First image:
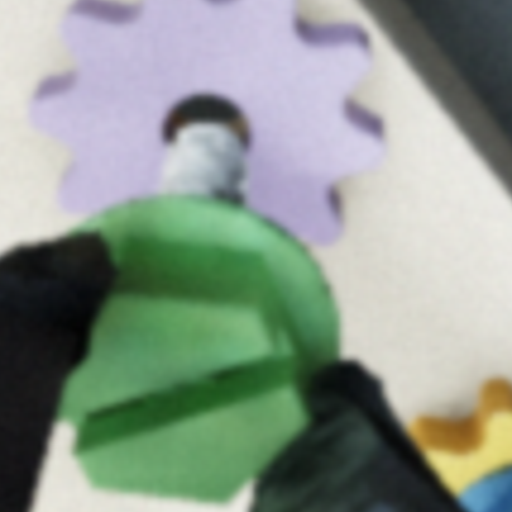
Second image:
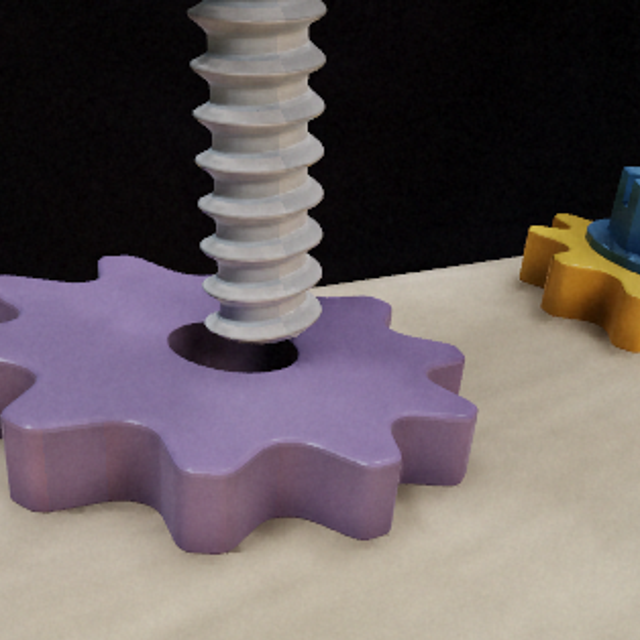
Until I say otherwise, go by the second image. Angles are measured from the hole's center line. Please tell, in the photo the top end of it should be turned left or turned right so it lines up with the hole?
right

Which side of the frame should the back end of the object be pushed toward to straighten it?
Right

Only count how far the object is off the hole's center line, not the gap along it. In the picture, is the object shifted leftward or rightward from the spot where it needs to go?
It's shifted rightward.

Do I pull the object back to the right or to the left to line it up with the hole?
left

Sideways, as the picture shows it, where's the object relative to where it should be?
Too far right
